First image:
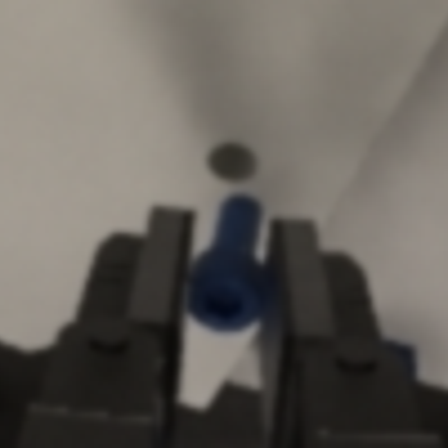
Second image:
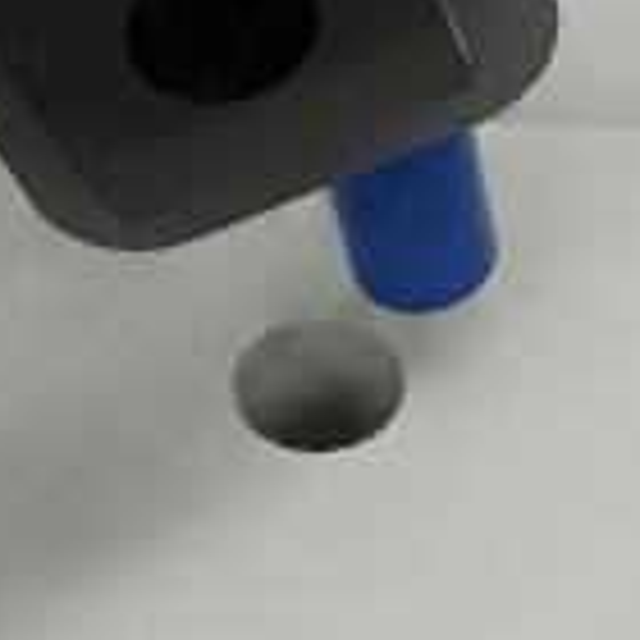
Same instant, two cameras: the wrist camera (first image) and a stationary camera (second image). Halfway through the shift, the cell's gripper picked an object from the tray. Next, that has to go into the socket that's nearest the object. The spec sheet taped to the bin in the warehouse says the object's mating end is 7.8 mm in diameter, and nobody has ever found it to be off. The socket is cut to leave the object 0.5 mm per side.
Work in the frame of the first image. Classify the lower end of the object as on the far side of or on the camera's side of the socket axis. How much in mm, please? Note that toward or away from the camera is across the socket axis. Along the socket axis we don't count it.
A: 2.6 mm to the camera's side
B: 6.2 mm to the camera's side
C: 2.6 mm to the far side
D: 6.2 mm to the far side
D
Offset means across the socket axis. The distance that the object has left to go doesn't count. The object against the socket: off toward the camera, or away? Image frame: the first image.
away
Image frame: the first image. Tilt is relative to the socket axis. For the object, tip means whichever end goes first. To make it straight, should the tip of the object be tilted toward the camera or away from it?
The tip should be tilted 11° toward the camera.
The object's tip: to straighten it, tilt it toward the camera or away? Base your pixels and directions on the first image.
Toward, by 11°.
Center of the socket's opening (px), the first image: (232, 163)
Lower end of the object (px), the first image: (241, 211)
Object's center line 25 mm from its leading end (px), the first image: (224, 297)
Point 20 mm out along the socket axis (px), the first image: (219, 244)
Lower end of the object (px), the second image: (425, 259)
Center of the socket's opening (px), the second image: (319, 380)
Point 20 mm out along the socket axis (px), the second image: (311, 106)
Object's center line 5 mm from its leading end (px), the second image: (410, 198)
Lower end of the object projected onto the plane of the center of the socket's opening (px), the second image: (424, 324)
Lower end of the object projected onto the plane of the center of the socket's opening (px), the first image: (244, 191)
